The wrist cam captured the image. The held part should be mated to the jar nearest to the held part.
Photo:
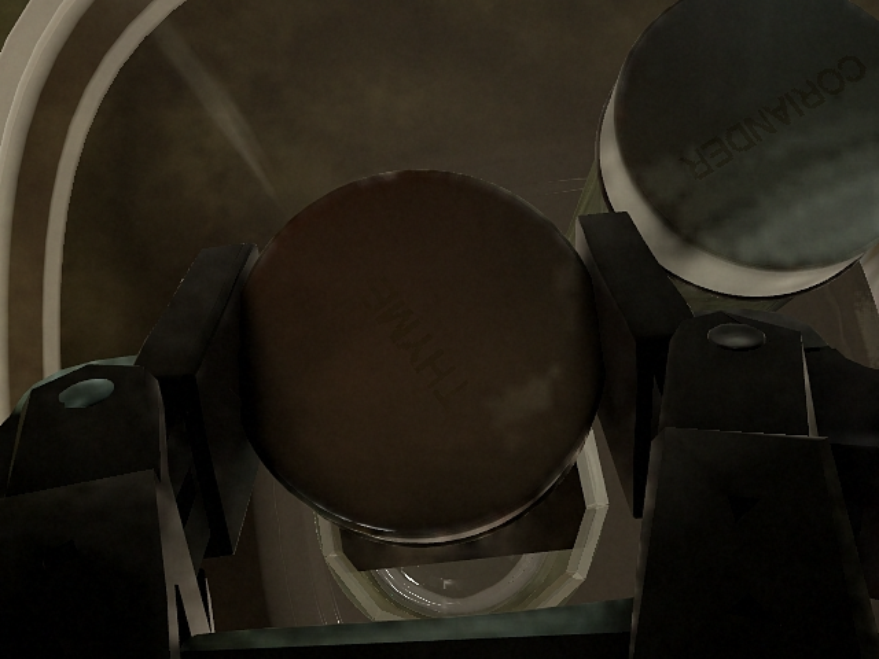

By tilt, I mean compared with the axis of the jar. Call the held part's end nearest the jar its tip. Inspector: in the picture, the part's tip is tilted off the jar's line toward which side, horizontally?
Right

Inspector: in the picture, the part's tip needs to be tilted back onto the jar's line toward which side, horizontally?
Left

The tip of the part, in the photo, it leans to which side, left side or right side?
right

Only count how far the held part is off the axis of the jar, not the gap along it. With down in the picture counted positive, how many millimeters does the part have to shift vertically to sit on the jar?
15 mm

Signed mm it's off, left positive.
5 mm

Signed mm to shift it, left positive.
-5 mm
